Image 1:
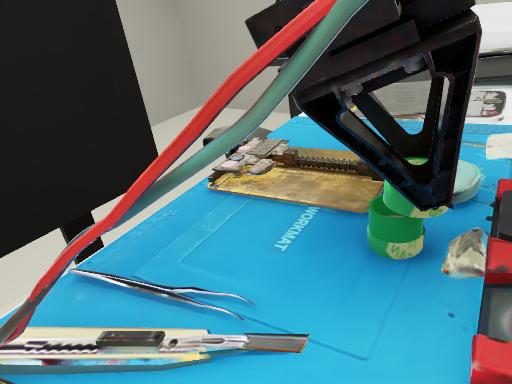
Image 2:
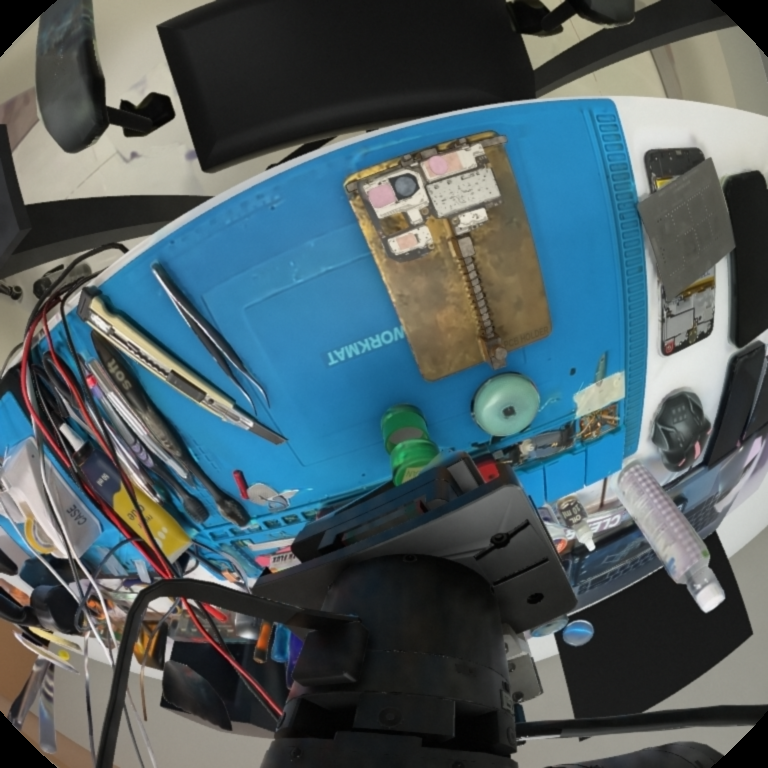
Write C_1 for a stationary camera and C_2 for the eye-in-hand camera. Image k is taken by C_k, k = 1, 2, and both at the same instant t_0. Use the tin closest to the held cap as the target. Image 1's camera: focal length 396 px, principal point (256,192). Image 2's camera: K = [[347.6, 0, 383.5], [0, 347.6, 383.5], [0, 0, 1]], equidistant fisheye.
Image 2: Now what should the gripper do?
Tilt the held cap's tail end 4° closer to the camera, pivoting on its leading end. Shift the held cap 2.6 mm left and 8.5 mm closer to the camera. Then guide it straight on.
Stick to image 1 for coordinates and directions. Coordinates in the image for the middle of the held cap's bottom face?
(415,200)
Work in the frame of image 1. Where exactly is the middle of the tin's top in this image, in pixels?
(396,205)
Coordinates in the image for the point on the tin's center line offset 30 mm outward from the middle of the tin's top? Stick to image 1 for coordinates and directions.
(397,149)
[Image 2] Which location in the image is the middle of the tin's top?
(407,443)
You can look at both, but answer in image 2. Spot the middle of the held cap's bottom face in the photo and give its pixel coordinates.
(415,457)
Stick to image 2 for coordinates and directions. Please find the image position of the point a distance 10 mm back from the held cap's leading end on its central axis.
(417,469)
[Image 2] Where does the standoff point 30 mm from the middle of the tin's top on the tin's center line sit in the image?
(415,479)
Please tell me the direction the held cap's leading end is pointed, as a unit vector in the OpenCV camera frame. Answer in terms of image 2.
[-0.09, -0.53, 0.84]
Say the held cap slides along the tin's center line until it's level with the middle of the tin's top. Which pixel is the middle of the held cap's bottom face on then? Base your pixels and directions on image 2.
(414,453)
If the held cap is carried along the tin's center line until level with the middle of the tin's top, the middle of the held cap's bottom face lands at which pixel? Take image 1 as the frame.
(415,206)
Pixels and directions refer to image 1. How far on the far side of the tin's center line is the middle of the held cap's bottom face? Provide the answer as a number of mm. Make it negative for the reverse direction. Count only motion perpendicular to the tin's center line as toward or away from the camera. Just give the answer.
-0.6
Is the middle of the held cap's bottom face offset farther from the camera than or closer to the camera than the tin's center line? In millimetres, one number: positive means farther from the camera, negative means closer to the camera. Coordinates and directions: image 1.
-0.6
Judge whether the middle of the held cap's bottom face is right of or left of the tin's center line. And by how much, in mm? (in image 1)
right, 8.9 mm
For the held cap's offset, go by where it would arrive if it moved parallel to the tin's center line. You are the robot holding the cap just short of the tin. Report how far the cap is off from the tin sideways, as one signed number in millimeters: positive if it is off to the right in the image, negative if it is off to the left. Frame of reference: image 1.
+8.9 mm
